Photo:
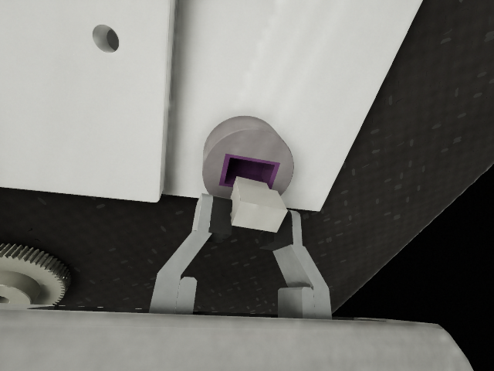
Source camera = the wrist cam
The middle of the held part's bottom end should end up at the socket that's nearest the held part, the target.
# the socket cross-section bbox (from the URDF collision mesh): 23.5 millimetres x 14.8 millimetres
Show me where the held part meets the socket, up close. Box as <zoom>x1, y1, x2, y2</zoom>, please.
<zoom>210, 140, 310, 240</zoom>
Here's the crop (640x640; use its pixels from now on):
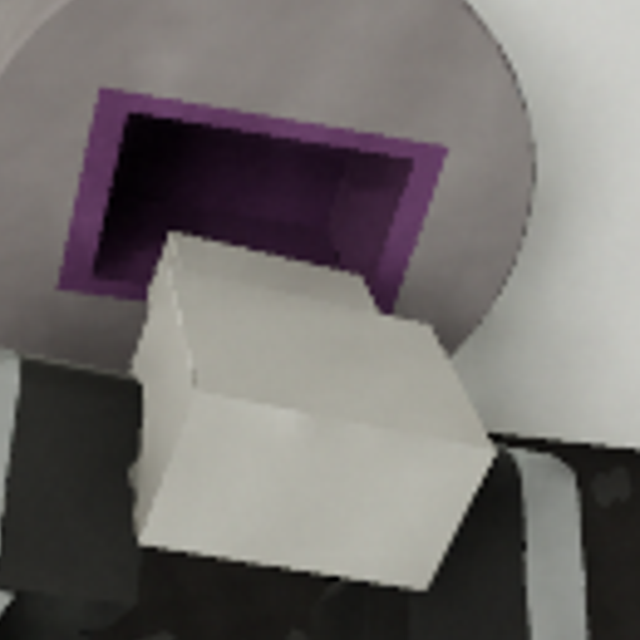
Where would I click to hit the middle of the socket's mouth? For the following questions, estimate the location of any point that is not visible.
(251, 218)
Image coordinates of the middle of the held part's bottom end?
(251, 296)
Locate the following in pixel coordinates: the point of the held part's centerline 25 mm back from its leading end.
(315, 489)
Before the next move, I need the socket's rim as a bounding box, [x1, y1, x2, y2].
[90, 111, 414, 314]
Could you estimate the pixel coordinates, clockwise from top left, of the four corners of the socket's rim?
(127, 111), (414, 159), (362, 314), (90, 277)
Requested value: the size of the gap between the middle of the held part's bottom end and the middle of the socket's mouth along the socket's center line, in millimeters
3.0 mm
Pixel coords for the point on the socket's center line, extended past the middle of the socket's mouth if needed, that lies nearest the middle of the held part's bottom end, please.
(257, 236)
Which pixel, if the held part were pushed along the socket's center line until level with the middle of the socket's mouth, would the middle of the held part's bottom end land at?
(245, 277)
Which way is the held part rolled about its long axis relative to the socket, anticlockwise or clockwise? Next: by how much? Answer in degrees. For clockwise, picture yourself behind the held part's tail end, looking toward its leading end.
clockwise, 5°
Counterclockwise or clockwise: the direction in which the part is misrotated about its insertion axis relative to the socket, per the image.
clockwise
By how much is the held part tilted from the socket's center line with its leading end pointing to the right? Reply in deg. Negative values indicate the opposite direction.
-1
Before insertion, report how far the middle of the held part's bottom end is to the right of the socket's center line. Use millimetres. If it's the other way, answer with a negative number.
-1.9
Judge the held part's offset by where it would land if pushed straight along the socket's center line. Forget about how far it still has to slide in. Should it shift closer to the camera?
Yes
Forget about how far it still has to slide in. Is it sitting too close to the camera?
No
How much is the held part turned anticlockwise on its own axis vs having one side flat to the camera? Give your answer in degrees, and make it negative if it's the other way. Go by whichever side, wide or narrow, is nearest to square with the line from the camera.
-35
